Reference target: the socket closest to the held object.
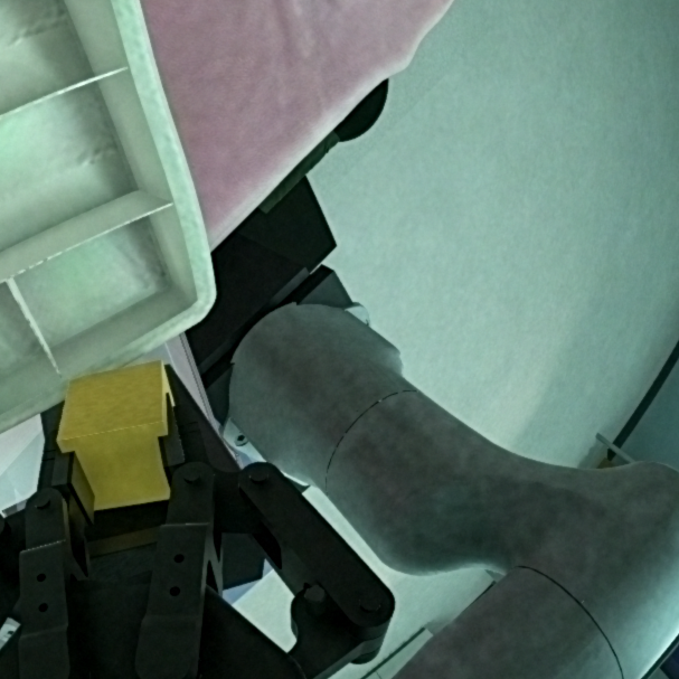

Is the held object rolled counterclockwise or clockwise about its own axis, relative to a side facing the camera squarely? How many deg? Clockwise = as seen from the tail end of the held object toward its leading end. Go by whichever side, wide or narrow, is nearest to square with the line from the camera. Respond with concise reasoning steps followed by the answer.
Across its leading end, its midline runs from [94, 477] to [183, 461]
Square to the camera, that would run from [94, 485] to [181, 453]
So it's rolled about 15° clockwise
=> Clockwise, 15 degrees

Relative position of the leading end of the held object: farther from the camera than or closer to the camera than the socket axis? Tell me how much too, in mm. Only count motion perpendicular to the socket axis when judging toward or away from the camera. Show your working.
Leading end at [138, 469], socket at [124, 498]
Gap along the axis ≈ 10.9 mm
Pushed straight in, it lands at [140, 491]
Its miss has a component of 6.1 px farther from the camera
Scale that way ≈ 1.7 px/mm
Offset = 6.1 / 1.7 = 3.6 mm
=> Farther, 3.6 mm

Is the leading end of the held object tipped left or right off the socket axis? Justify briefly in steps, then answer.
Leading end at [138, 469]
30 mm back along its center line: [116, 409]
If it were straight, that would be at [132, 402]
The difference has a component of 16.5 px left
At about 2.9 px/mm, that's 16.5 / 2.9 = 5.7 mm
Its tail end leans asin(5.7 / 30) = 11° that way, so its leading end points right
=> Right

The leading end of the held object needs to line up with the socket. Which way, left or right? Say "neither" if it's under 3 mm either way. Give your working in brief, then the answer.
Leading end at [138, 469], socket at [124, 498]
Gap along the axis ≈ 10.9 mm
Pushed straight in, it lands at [140, 491]
Its miss has a component of 16.8 px right
Scale that way ≈ 2.57 px/mm
Offset = 16.8 / 2.57 = 6.5 mm
=> Left

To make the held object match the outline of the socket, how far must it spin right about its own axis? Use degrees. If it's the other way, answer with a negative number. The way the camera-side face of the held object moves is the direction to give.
17

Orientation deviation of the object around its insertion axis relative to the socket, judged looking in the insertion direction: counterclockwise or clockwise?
clockwise

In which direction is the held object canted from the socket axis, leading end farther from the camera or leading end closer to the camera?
Farther

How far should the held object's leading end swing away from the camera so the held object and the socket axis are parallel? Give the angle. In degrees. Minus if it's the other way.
-4

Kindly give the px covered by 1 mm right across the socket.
2.6
